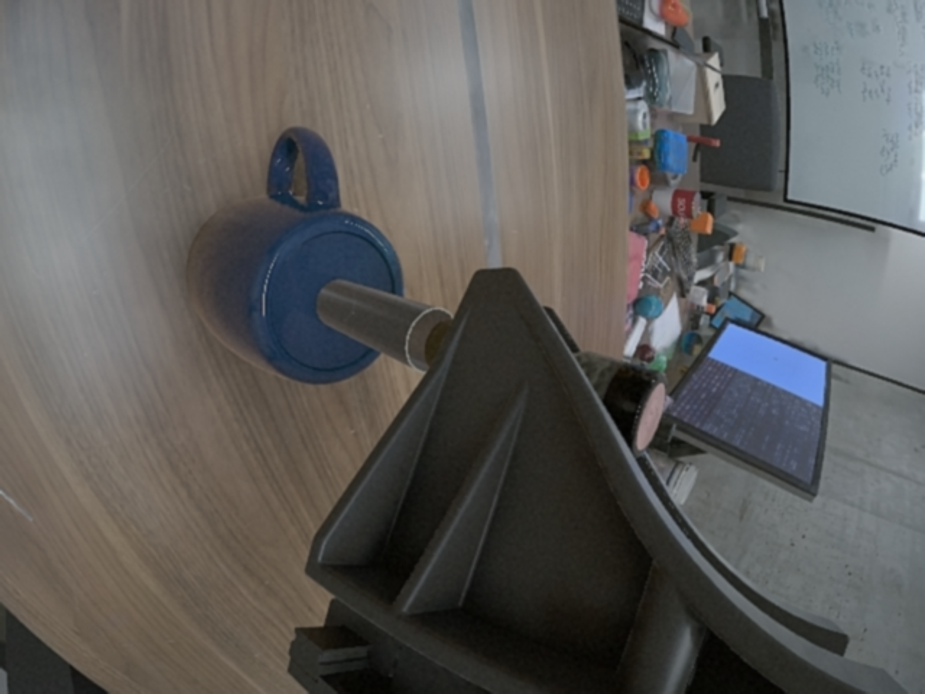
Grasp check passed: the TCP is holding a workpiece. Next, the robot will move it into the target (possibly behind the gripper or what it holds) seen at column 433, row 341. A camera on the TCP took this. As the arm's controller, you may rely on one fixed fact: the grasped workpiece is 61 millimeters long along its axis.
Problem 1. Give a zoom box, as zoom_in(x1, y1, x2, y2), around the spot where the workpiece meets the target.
zoom_in(340, 240, 490, 390)
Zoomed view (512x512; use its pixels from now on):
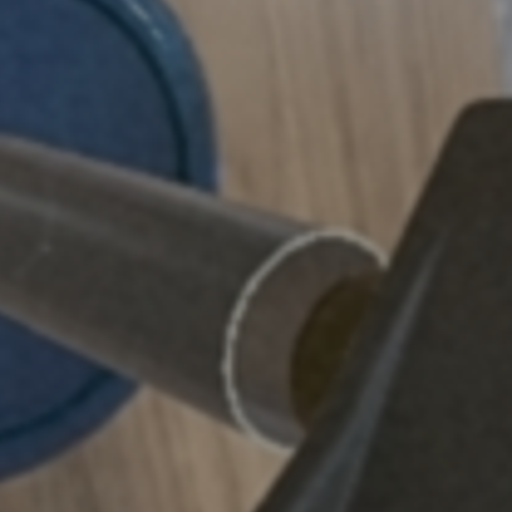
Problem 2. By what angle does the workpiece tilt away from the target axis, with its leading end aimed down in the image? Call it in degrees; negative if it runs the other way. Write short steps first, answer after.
Leading end at (358, 361)
10 mm back along its center line: (446, 392)
If it were straight, that would be at (444, 395)
The difference has a component of 4.0 px up in the image
At about 12.94 px/mm, that's 4.0 / 12.94 = 0.3 mm
Its back end leans asin(0.3 / 10) = 2° that way, so its leading end points down in the image
Answer: 2
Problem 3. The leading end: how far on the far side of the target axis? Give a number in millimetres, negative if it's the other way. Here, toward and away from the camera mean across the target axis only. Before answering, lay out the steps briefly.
Leading end at (358, 361), target at (318, 344)
Gap along the axis ≈ 2.9 mm
Pushed straight in, it lands at (335, 352)
Its miss has a component of 18.8 px farther from the camera
Scale that way ≈ 8.66 px/mm
Offset = 18.8 / 8.66 = 2.2 mm
Answer: 2.2
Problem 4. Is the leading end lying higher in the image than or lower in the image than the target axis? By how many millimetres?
0.2 mm lower
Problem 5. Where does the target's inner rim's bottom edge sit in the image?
(279, 445)
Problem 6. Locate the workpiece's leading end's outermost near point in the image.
(293, 335)
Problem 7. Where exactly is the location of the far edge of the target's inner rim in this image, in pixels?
(388, 371)
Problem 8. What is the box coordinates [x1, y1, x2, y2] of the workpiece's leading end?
[284, 266, 426, 454]
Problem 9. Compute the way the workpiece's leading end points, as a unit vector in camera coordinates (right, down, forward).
[-0.71, -0.24, 0.66]
